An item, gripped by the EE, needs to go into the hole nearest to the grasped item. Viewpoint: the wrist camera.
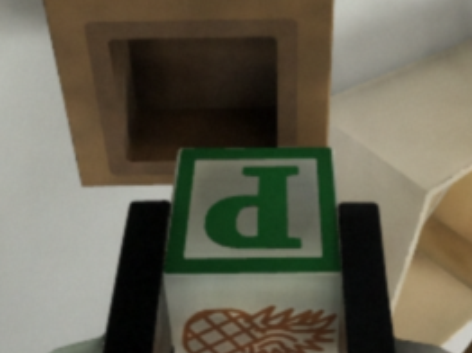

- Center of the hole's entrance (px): x=197, y=102
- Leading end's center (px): x=257, y=199
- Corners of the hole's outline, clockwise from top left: x=107, y=39, x=276, y=36, x=277, y=158, x=127, y=162
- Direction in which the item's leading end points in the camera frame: [-0.02, -0.57, 0.82]
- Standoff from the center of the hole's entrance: 16.8 mm
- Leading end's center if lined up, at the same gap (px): x=192, y=159
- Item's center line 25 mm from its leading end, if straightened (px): x=257, y=307
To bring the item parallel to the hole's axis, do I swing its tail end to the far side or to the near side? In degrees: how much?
Near side, 1 degree
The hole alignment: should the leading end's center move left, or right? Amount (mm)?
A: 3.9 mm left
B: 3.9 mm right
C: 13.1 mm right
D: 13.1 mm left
D
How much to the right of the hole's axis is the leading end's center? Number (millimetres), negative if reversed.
13.1
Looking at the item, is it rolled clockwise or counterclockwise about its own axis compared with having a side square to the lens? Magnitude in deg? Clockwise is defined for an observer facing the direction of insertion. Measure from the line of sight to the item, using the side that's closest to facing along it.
Counterclockwise, 2 degrees
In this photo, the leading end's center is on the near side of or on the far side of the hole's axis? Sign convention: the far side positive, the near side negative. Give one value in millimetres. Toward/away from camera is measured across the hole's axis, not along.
10.2
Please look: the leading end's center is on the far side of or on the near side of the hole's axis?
Far side
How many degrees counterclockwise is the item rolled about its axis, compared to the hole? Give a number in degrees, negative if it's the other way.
0
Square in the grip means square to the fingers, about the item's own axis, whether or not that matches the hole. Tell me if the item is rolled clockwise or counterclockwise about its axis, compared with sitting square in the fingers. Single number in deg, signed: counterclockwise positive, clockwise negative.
0
